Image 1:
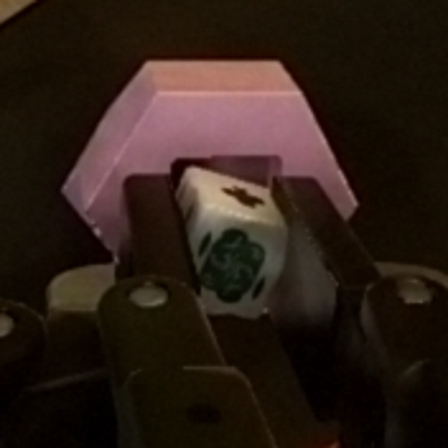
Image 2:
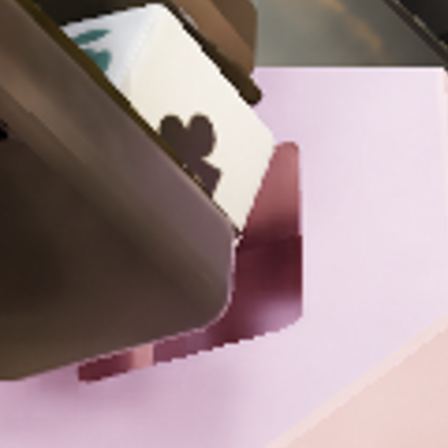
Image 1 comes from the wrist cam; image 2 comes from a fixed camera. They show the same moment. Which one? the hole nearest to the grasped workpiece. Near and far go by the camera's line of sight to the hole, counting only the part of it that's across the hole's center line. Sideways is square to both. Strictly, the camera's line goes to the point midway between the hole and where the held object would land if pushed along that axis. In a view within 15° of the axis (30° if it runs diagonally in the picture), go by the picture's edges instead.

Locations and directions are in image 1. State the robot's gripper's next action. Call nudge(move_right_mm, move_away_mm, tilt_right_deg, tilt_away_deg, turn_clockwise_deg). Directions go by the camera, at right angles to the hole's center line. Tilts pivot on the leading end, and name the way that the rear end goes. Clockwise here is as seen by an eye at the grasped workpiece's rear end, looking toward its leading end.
nudge(2.0, -0.3, 0, -1, -19)
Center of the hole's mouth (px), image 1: [223, 209]
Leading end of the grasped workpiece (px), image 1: [214, 220]
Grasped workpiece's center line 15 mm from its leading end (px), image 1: [229, 263]
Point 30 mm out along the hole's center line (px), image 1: [257, 296]
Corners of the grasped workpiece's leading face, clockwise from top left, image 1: [187, 160], [279, 190], [239, 277], [149, 250]
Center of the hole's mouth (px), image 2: [187, 260]
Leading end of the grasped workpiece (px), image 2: [162, 231]
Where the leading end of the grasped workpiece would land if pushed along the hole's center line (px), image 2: [177, 247]
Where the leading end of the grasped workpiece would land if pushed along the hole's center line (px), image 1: [212, 215]
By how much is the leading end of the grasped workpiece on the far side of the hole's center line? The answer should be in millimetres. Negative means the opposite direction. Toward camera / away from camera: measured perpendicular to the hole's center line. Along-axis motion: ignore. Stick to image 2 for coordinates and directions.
2.1
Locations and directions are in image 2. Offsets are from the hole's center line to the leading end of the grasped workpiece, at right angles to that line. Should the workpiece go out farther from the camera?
No
